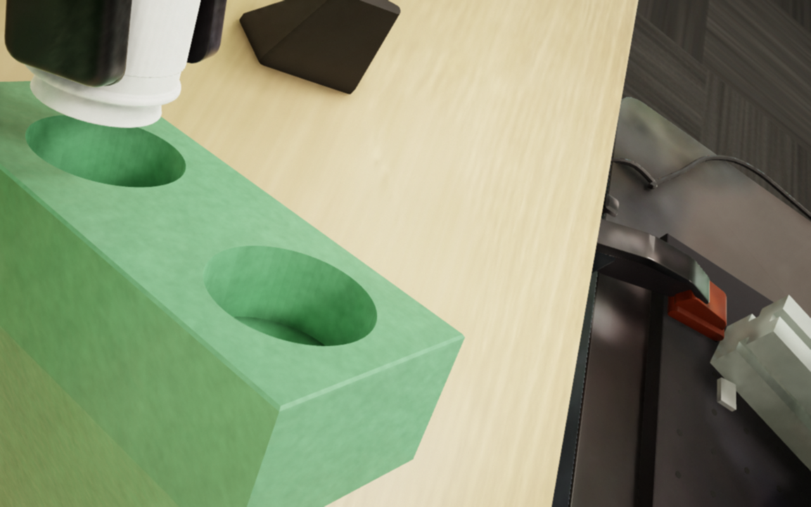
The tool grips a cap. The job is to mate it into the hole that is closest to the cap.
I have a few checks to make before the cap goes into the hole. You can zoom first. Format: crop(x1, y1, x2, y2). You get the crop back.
crop(0, 10, 320, 330)
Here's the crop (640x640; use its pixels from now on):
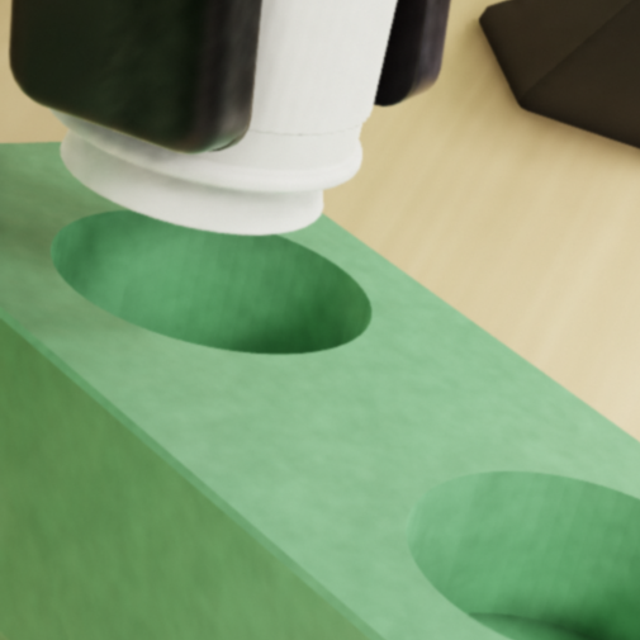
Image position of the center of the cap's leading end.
(194, 178)
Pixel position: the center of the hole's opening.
(215, 278)
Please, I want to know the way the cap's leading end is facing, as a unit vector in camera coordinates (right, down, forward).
[-0.32, 0.85, 0.42]
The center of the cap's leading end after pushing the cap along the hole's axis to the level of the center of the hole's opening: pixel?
(168, 305)
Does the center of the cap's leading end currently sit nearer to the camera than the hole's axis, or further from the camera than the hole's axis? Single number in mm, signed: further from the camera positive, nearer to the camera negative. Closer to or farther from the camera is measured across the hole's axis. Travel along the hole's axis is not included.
-9.3
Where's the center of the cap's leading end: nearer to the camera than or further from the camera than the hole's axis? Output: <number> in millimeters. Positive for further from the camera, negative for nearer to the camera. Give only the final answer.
-9.3
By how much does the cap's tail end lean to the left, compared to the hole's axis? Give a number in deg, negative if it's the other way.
-0.2
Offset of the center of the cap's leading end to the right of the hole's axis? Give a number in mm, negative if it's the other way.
-4.1
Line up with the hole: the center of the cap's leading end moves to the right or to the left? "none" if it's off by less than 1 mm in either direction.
Right
